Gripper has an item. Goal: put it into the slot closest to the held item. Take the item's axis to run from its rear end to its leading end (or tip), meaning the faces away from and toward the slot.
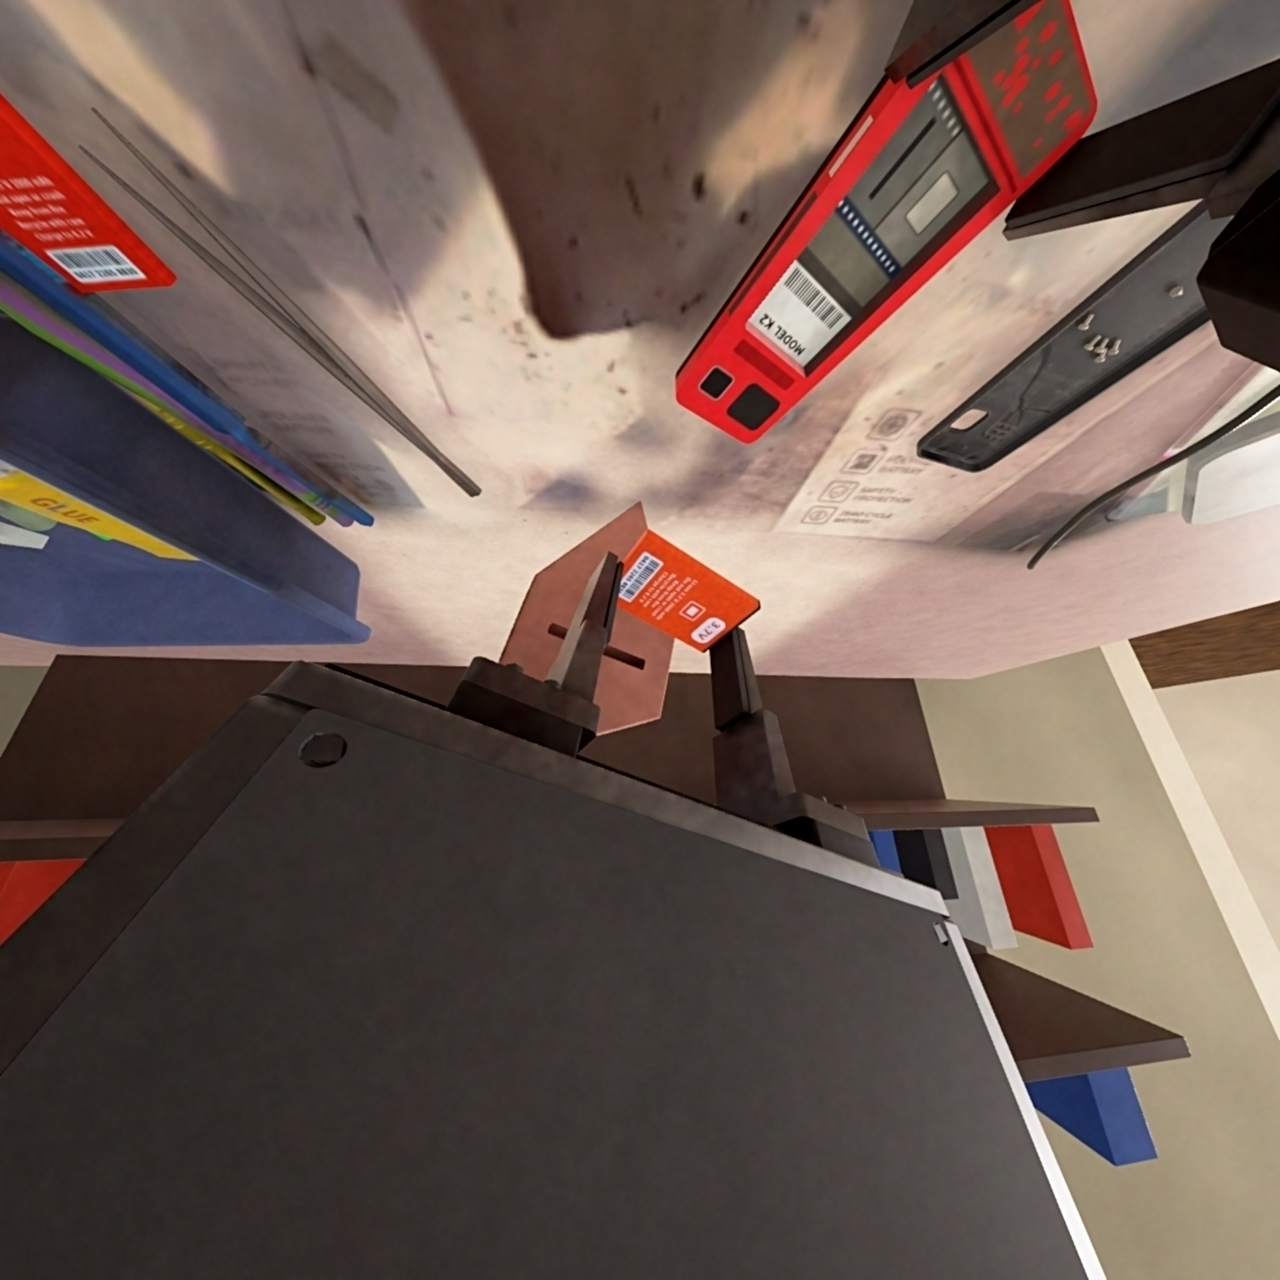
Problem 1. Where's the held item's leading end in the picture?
(654, 622)
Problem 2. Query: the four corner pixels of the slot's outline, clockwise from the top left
(550, 621), (645, 660), (643, 670), (546, 632)
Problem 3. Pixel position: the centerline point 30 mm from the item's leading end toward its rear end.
(700, 577)
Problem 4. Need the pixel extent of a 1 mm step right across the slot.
1.9
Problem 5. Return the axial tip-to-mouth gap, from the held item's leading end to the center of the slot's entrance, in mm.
42.0 mm
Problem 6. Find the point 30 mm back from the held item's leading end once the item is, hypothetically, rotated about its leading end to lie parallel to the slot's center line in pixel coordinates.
(695, 592)
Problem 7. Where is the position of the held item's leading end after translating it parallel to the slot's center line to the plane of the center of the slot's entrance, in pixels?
(615, 651)
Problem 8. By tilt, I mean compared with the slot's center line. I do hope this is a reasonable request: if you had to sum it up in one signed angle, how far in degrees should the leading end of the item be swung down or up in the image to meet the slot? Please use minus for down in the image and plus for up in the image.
+15°
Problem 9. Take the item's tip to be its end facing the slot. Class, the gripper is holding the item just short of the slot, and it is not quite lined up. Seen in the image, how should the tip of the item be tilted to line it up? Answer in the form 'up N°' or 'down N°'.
up 15°
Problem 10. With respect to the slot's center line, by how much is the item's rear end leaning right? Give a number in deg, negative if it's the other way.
7
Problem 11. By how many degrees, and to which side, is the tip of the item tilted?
7° to the left
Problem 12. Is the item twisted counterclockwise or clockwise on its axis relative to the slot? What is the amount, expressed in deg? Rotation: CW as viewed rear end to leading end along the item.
clockwise, 4°
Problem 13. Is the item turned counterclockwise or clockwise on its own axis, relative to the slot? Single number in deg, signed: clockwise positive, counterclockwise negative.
4
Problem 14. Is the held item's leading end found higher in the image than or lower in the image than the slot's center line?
lower
